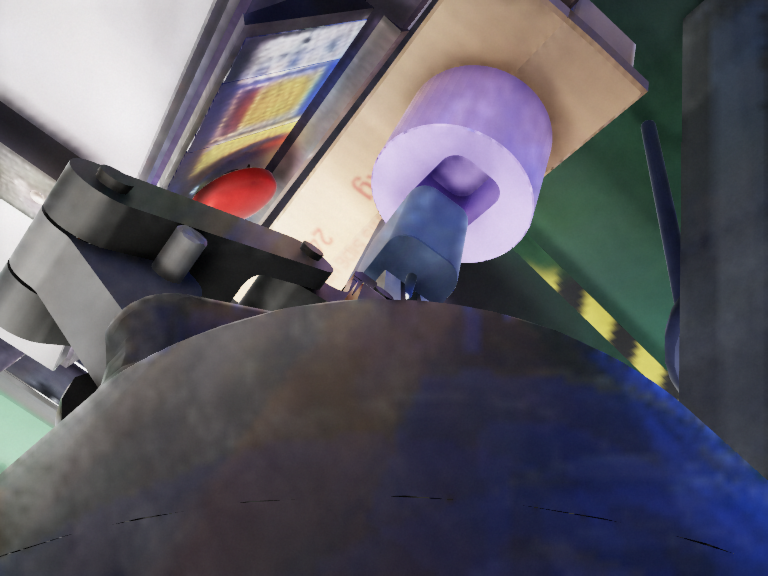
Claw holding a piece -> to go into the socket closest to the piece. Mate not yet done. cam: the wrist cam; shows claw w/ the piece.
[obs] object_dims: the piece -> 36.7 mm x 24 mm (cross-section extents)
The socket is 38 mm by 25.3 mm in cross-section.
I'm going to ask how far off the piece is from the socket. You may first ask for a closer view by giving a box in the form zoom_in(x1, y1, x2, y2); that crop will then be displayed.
zoom_in(300, 90, 590, 380)
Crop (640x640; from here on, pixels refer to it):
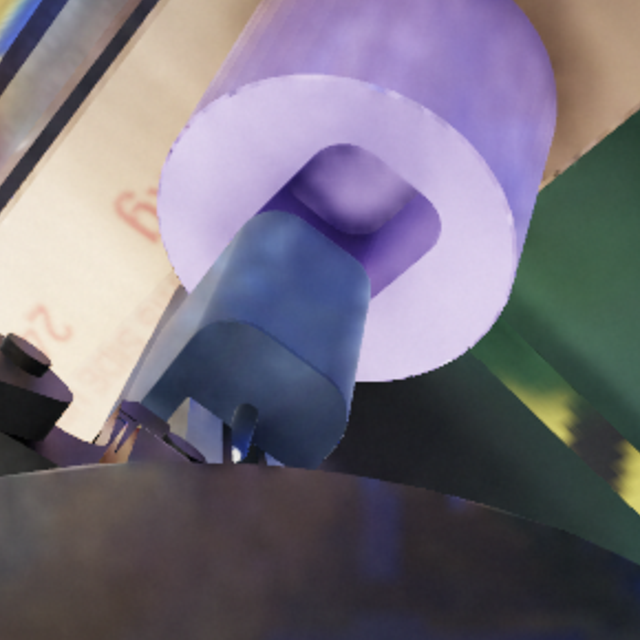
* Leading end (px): (261, 319)
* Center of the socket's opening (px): (329, 242)
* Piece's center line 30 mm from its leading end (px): (233, 397)
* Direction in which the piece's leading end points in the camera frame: [0.18, -0.45, 0.88]
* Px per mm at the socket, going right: 5.9
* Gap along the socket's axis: 18.9 mm
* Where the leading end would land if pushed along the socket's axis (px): (292, 252)
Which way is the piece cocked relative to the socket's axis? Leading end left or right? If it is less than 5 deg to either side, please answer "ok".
ok
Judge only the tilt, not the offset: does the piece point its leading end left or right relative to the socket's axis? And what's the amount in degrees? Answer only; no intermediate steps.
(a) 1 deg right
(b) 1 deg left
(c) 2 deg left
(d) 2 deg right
c
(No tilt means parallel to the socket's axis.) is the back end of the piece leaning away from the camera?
no
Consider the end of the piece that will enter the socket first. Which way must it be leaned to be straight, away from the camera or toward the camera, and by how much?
Toward the camera, 19°
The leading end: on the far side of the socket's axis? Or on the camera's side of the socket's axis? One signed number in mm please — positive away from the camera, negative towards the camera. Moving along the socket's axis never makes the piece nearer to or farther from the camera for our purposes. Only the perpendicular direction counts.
+5.3
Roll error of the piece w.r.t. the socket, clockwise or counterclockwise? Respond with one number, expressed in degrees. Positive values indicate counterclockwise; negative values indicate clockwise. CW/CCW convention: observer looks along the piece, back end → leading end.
+4
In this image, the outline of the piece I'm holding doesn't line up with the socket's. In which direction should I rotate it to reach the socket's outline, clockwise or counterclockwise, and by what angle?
Clockwise, 4°.
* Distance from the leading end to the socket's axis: 7.4 mm
